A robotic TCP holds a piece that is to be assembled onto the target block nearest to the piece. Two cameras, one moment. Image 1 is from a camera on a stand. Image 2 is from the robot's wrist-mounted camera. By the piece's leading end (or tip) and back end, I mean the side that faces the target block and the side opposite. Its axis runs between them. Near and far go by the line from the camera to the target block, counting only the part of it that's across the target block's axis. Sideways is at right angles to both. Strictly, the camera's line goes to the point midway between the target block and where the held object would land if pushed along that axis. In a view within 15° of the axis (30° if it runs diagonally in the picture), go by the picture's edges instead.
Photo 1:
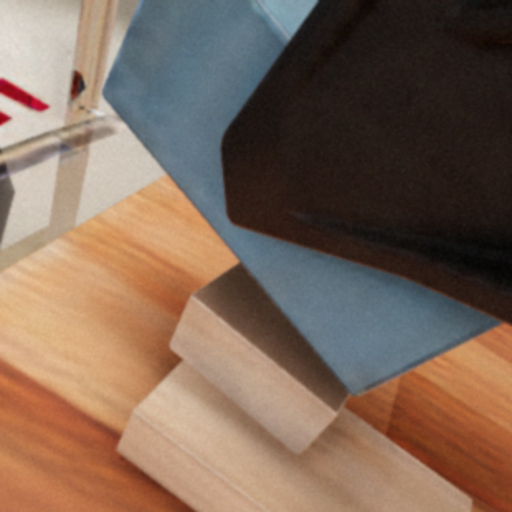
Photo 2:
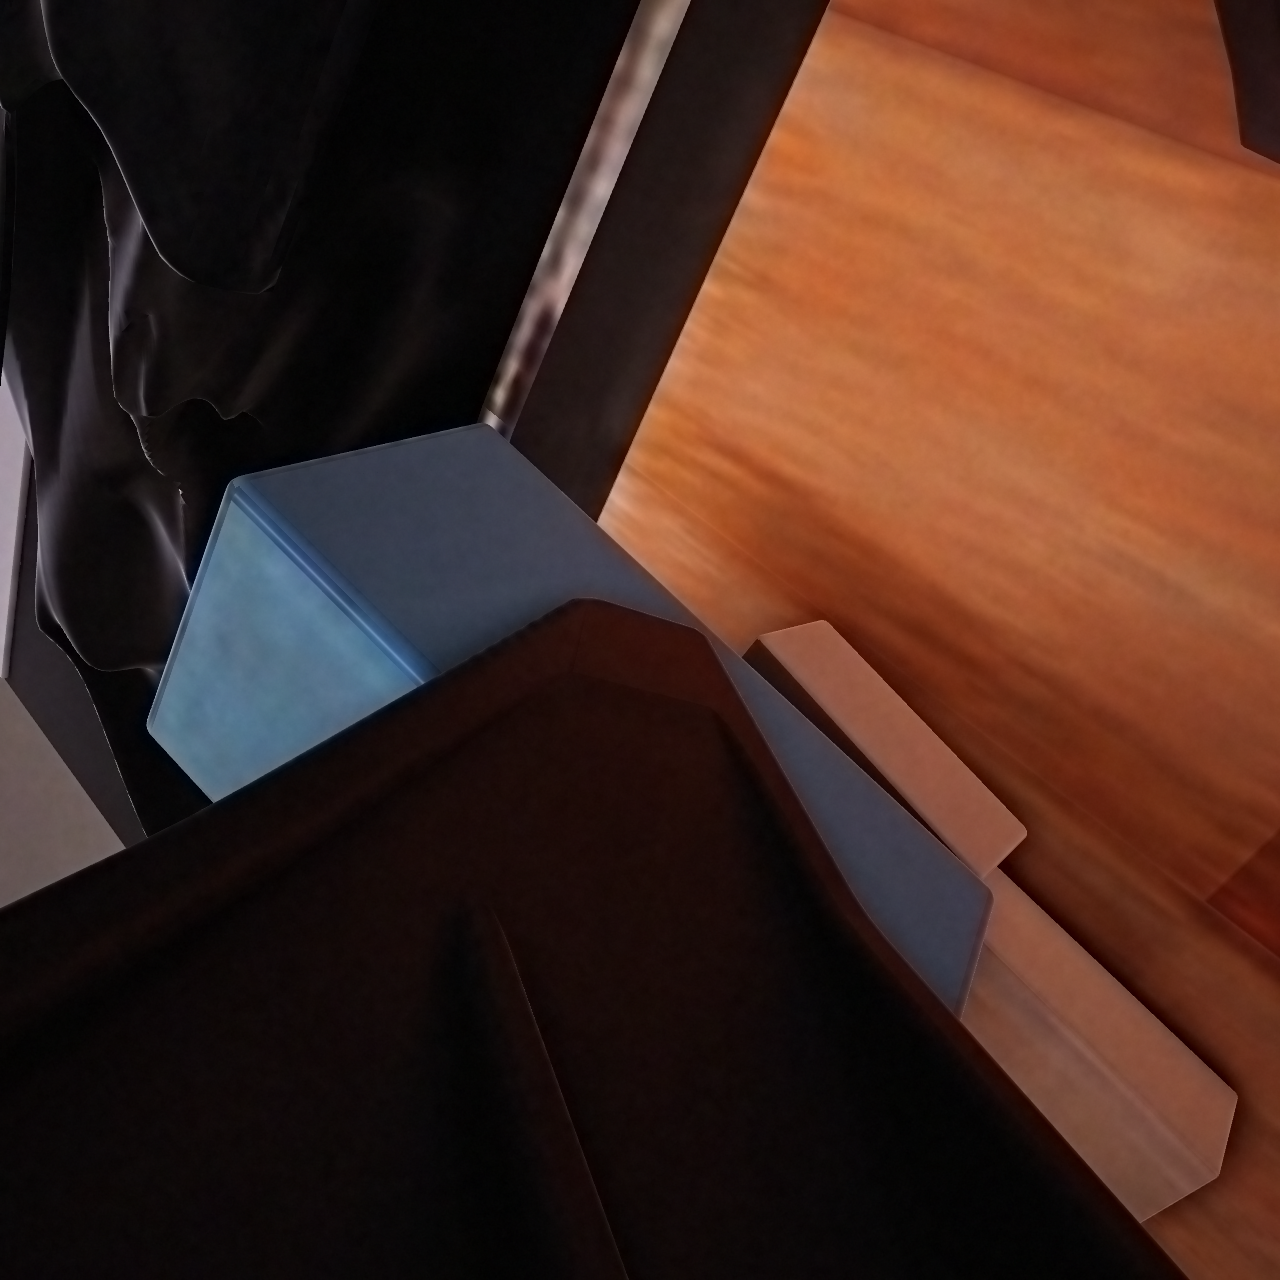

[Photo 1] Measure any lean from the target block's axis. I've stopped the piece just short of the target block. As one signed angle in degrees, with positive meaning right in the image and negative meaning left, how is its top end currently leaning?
13°
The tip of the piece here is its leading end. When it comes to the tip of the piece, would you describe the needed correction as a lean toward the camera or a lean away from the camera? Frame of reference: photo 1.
Toward
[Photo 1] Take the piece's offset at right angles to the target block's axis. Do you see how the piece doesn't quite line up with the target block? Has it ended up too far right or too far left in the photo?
It's ended up too far left.
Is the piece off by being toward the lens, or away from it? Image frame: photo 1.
Away from the lens, 6.1 mm.
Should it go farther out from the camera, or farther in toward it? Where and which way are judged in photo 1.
Farther in toward the camera, 6.1 mm.
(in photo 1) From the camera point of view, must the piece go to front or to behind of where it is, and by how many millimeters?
To front, 6.1 mm
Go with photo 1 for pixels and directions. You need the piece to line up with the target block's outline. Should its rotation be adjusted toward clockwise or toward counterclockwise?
It should be adjusted toward counterclockwise.
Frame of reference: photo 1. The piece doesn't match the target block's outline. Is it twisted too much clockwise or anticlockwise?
clockwise
